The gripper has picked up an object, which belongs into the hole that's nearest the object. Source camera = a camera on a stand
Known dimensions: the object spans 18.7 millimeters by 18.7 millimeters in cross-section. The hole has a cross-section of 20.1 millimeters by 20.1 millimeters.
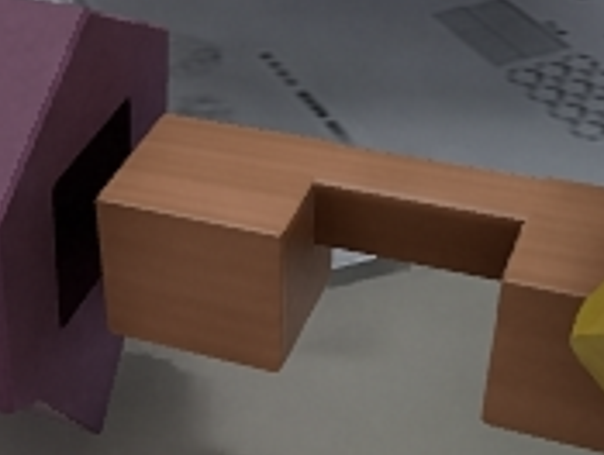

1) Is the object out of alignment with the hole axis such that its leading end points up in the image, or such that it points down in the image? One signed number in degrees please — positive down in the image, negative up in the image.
2.3
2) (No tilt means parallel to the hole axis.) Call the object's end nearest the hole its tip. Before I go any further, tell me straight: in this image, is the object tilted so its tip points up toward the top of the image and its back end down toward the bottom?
No
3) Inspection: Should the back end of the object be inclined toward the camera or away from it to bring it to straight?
The back end should be inclined 2.7° away from the camera.
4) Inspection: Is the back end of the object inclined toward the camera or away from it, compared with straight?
The back end is inclined 2.7° toward the camera.
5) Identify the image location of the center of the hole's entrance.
[95, 213]
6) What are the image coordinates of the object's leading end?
[133, 222]
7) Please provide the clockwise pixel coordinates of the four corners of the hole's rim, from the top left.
[130, 93], [130, 235], [60, 333], [51, 186]
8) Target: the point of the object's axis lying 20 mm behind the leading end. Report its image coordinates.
[304, 257]
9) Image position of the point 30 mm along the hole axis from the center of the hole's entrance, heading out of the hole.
[352, 277]
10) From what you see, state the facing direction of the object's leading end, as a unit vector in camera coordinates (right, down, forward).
[-0.89, -0.22, 0.39]
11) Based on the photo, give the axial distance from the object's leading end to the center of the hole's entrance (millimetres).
4.7
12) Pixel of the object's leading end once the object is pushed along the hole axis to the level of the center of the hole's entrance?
[96, 212]
